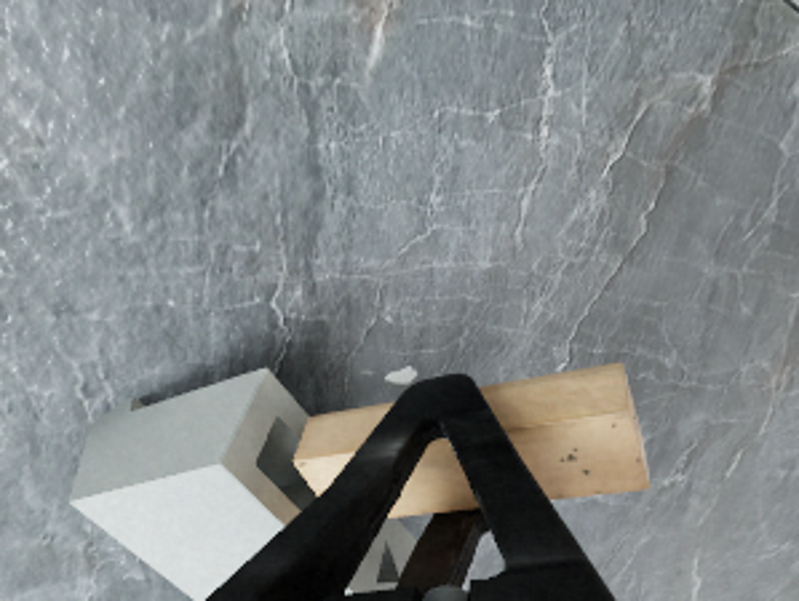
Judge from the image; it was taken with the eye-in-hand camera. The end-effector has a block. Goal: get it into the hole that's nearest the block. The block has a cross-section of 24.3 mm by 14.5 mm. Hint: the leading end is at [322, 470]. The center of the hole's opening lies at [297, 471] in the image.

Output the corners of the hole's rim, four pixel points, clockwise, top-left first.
[277, 414], [333, 477], [317, 527], [254, 464]
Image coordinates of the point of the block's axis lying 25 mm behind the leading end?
[415, 457]
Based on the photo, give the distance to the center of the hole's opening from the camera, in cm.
16.2 cm
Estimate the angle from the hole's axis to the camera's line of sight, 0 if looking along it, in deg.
52
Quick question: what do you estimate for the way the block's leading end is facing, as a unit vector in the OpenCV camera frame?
[-0.92, 0.20, 0.34]
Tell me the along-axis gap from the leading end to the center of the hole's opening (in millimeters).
3.0
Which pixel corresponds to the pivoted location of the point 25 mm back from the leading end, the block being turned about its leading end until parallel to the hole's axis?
[409, 451]
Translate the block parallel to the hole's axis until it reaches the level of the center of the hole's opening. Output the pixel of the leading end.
[312, 472]
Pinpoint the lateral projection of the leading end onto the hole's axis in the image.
[306, 469]
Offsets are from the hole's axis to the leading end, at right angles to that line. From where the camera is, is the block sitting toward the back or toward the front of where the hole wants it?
back
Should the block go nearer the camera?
Yes
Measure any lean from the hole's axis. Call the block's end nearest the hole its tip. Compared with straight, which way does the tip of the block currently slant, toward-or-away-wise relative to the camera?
Toward the camera
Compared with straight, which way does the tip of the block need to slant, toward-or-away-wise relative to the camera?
Away from the camera
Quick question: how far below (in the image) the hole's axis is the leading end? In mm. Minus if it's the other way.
+1.2
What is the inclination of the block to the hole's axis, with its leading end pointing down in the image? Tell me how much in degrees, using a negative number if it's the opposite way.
-4
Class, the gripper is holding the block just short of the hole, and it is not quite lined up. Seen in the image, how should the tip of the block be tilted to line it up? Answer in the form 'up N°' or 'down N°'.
down 4°
